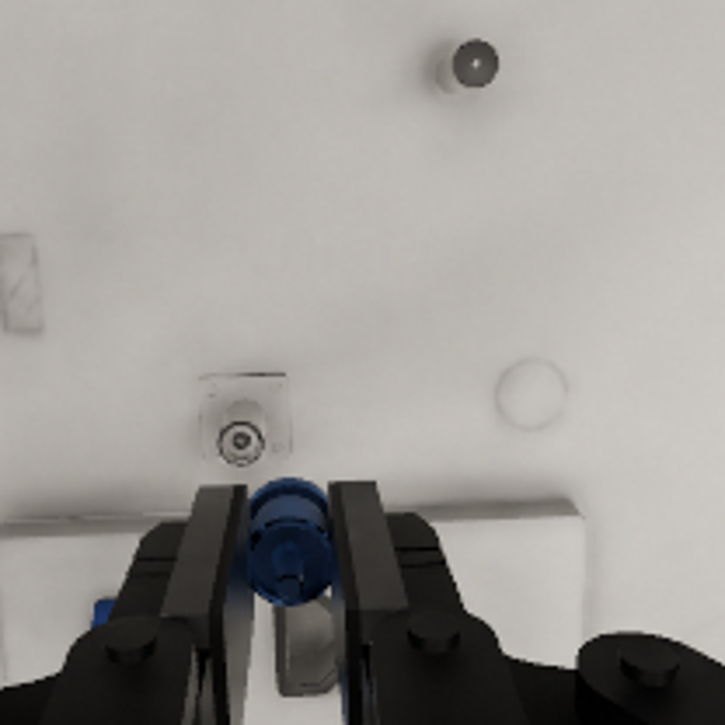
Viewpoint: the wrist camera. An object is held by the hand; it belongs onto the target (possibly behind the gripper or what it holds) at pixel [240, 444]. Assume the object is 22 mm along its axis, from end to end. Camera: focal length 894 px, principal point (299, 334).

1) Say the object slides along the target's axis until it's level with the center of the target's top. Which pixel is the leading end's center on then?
(290, 465)
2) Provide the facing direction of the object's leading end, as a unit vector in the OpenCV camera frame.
[0.00, -0.19, 0.98]
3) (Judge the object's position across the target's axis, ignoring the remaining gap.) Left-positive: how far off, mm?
-9.3 mm
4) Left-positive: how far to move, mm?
9.3 mm
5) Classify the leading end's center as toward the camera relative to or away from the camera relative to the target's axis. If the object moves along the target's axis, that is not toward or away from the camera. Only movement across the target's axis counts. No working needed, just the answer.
away
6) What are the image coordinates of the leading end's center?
(289, 520)
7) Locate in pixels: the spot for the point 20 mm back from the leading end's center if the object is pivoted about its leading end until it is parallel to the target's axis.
(289, 580)
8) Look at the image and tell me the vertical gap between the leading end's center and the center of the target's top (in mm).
24.6 mm
